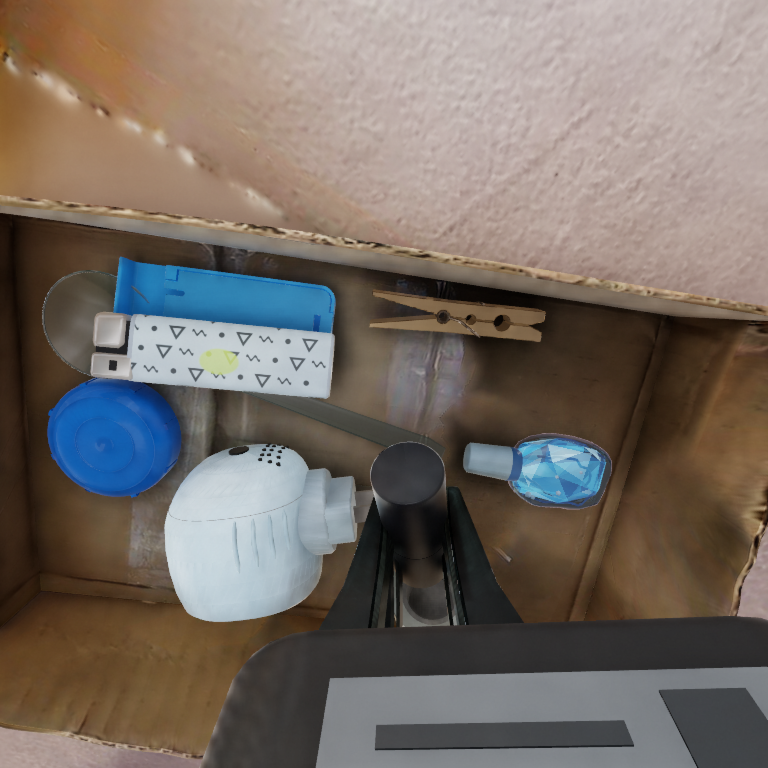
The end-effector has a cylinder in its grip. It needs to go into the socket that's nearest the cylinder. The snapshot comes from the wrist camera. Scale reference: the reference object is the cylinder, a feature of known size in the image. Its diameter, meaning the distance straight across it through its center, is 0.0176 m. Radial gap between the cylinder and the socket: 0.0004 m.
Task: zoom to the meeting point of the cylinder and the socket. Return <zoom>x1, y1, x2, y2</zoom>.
<zoom>270, 410, 550, 690</zoom>
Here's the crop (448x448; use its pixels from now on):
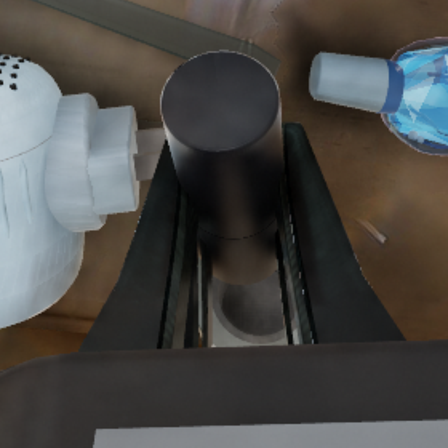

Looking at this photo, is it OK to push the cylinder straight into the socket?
Not yet. Shift the cylinder 2 mm to the right and 1 mm away from the viewer. Then slide it straight in.
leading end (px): (241, 240)
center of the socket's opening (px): (259, 291)
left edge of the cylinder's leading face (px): (196, 245)
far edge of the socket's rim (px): (253, 250)
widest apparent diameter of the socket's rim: 86 px
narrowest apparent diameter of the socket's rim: 83 px
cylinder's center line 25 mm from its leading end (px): (232, 180)
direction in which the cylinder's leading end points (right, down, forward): [0.12, 0.68, 0.73]
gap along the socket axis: 30 mm
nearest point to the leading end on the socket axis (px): (252, 234)
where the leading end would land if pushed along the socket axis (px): (249, 297)
